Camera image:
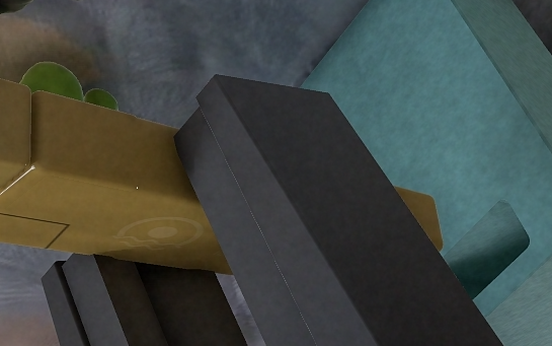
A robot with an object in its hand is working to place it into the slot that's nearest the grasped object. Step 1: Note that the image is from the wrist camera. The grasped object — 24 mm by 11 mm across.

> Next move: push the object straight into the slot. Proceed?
Not yet. Twist the object 18.2 degrees anticlockwise, as seen from its rear end. Then push it straight in.
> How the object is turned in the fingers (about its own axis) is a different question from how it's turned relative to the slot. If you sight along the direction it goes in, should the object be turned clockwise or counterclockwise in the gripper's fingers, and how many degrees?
Counterclockwise, 14.8 degrees
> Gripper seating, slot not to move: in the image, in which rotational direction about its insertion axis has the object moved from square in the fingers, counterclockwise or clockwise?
Clockwise
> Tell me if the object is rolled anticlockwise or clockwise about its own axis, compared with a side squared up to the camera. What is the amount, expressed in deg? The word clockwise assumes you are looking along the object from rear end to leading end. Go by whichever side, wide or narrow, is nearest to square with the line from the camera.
Anticlockwise, 28.6 degrees
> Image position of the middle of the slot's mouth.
(476, 259)
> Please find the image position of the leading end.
(394, 245)
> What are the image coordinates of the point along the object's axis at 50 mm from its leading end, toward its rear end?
(158, 198)
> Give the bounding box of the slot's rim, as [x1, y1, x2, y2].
[426, 195, 532, 321]
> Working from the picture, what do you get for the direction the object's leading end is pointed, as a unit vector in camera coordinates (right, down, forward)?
[0.69, 0.22, 0.69]
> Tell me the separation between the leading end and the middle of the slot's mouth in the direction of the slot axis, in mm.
23 mm
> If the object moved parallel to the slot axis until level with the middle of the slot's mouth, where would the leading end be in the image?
(477, 260)
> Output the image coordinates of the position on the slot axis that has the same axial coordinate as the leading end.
(394, 243)
